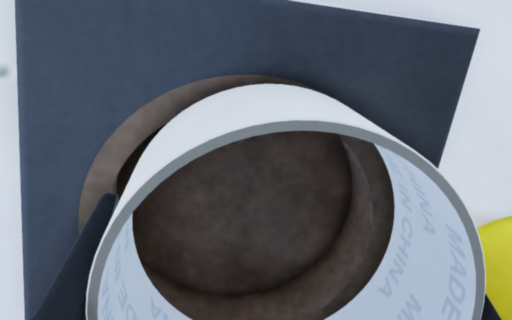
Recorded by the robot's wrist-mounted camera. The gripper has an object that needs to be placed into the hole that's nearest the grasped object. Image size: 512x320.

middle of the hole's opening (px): (242, 231)
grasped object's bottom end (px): (266, 223)
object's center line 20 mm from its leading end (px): (276, 256)
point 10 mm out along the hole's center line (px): (245, 249)
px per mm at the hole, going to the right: 3.3
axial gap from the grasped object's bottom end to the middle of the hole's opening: 7.7 mm
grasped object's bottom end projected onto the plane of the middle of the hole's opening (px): (263, 210)

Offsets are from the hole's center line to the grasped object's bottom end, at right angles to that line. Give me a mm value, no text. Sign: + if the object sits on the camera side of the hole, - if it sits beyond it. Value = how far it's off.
5.6

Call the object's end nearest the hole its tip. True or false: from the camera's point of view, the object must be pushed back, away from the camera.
True

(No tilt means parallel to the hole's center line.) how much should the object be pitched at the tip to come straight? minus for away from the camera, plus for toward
+5°
